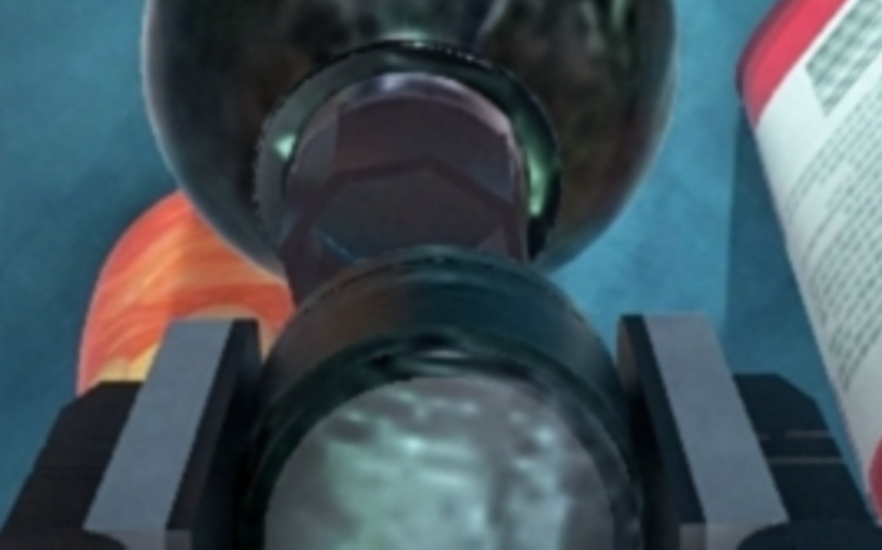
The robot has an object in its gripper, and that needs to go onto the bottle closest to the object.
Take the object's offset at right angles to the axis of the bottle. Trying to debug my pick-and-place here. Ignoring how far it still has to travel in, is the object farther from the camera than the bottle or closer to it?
Closer
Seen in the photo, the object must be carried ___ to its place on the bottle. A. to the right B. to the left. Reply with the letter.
B
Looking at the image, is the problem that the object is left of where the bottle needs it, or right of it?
It's right of it.
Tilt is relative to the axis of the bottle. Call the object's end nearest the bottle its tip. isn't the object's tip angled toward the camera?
no
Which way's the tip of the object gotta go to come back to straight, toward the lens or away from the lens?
Toward
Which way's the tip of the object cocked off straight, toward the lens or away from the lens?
Away
